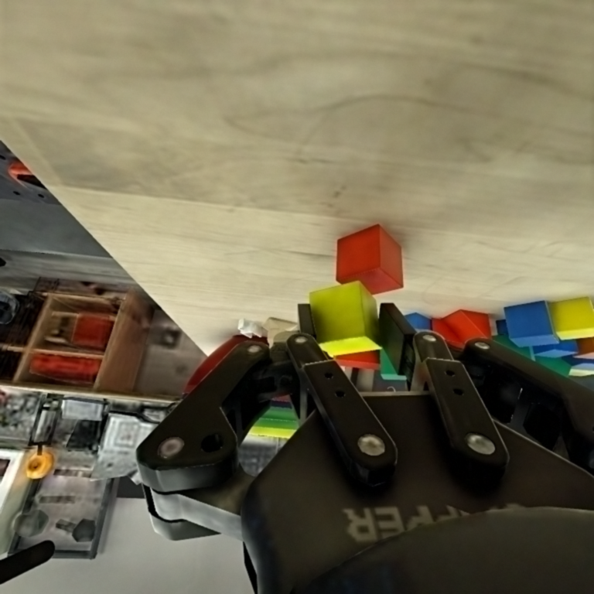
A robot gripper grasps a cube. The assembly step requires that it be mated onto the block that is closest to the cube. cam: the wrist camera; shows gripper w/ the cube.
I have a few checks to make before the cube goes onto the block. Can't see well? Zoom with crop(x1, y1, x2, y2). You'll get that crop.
crop(230, 190, 460, 420)
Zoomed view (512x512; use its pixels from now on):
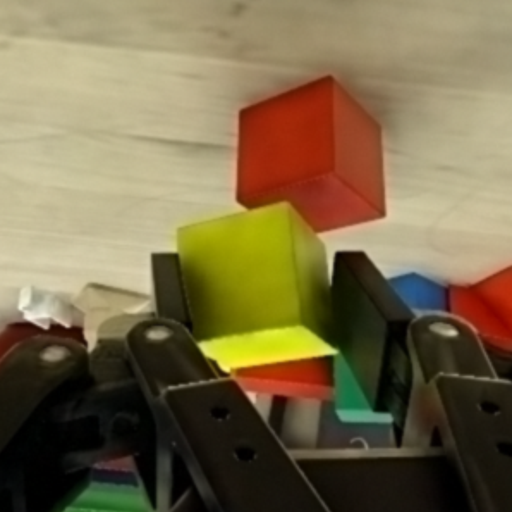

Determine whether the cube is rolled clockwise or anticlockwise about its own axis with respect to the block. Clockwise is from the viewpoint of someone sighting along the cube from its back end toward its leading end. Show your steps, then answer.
Across its leading end, its midline runs from (201,247) to (307,222)
Matched to the block, that would run from (207,250) to (302,218)
So it's rolled about 12° clockwise
Final answer: Clockwise

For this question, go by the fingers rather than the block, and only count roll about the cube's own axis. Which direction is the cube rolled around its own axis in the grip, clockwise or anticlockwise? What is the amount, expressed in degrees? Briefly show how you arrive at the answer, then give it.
Across its leading end, its midline runs from (201,247) to (307,222)
Square in the fingers, that would run from (196,236) to (308,234)
So it's rolled about 31° anticlockwise
Final answer: Anticlockwise, 31°

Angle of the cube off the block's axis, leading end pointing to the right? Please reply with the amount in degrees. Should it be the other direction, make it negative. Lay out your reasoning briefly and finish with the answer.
Leading end at (252,235)
20 mm back along its center line: (259,311)
If it were straight, that would be at (250,311)
The difference has a component of 9.1 px to the right
At about 4.21 px/mm, that's 9.1 / 4.21 = 2.2 mm
Its back end leans asin(2.2 / 20) = 6° that way, so its leading end points to the left
Final answer: -6

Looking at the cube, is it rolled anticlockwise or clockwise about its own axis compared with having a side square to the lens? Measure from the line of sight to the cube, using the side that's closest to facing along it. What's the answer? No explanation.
Anticlockwise

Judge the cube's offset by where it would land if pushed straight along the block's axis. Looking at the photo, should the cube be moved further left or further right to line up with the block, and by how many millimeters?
Further right, 14.9 mm

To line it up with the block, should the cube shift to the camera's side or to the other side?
the other side

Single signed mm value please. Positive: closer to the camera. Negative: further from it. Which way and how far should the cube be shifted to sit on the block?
-10.8

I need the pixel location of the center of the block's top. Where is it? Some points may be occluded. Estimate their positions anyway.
(311,210)

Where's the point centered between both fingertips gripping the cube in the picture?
(253,285)

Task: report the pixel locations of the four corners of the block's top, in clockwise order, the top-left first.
(233,202), (333,173), (388,218), (292,240)

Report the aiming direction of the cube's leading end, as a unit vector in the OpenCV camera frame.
[-0.02, -0.92, 0.40]

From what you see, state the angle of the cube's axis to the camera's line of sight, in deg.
67°

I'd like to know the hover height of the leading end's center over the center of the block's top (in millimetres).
12.1 mm

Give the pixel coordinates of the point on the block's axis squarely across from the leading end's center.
(311,252)

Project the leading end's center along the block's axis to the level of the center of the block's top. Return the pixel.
(253,192)
